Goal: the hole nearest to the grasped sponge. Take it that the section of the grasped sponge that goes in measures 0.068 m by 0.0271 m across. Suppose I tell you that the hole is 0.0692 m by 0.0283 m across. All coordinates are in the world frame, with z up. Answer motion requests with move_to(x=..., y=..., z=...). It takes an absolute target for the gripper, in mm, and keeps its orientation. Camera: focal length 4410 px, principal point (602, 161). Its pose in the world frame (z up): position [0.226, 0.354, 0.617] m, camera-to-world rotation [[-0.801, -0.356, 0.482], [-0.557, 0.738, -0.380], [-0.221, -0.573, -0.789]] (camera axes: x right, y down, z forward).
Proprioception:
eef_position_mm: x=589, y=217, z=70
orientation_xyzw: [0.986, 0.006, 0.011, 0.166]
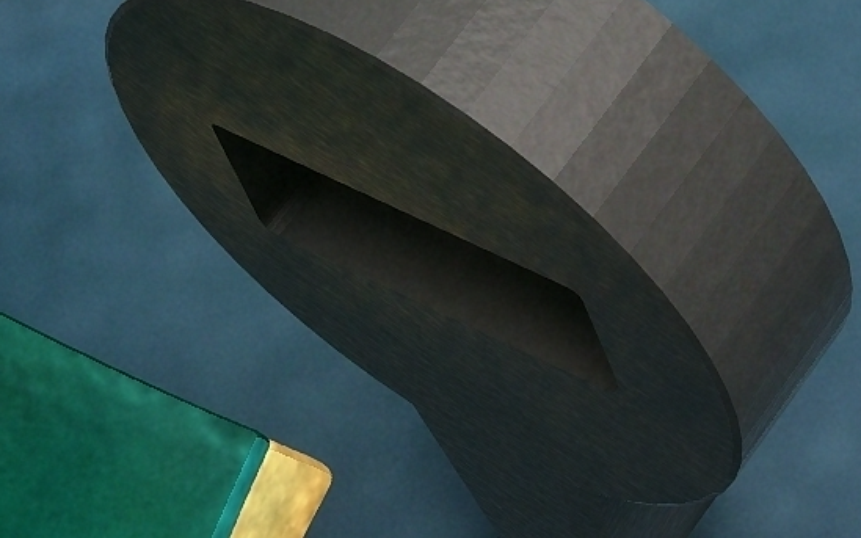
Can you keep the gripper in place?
move_to(x=589, y=217, z=70)
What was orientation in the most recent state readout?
[0.986, 0.006, 0.011, 0.166]
